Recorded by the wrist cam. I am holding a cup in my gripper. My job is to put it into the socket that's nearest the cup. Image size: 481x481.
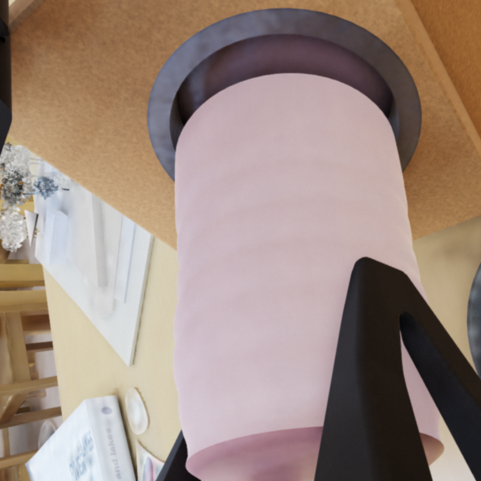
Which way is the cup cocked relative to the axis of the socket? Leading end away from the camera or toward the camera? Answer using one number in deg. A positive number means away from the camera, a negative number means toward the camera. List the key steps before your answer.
If it were straight, the cup would be seen about 43° from end-on
It's seen about 45° from end-on
Its back end leans 45 - 43 = 2° away from the camera, so its leading end points toward the camera
=> -2
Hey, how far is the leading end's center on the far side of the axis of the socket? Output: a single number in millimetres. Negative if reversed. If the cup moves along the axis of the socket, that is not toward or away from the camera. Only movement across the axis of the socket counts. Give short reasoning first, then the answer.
Leading end at (286, 165), socket at (284, 140)
Gap along the axis ≈ 2.4 mm
Pushed straight in, it lands at (286, 160)
Its miss has a component of 20.3 px away from the camera
Scale that way ≈ 2.14 px/mm
Offset = 20.3 / 2.14 = 9.5 mm
=> 9.5
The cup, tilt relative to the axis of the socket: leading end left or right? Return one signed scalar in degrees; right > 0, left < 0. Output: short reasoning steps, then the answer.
Leading end at (286, 165)
50 mm back along its center line: (294, 284)
If it were straight, that would be at (285, 281)
The difference has a component of 9.1 px right
At about 3.34 px/mm, that's 9.1 / 3.34 = 2.7 mm
Its back end leans asin(2.7 / 50) = 3° that way, so its leading end points left
=> -3
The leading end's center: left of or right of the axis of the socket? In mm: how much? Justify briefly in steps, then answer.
Leading end at (286, 165), socket at (284, 140)
Gap along the axis ≈ 2.4 mm
Pushed straight in, it lands at (286, 160)
Its miss has a component of 1.8 px right
Scale that way ≈ 2.82 px/mm
Offset = 1.8 / 2.82 = 0.6 mm
=> Right, 0.6 mm
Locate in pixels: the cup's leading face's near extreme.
(286, 71)
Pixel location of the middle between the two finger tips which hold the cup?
(294, 326)
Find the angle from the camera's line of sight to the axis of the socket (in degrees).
41 degrees
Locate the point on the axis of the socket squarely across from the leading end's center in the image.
(284, 144)
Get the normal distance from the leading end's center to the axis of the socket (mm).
9.5 mm
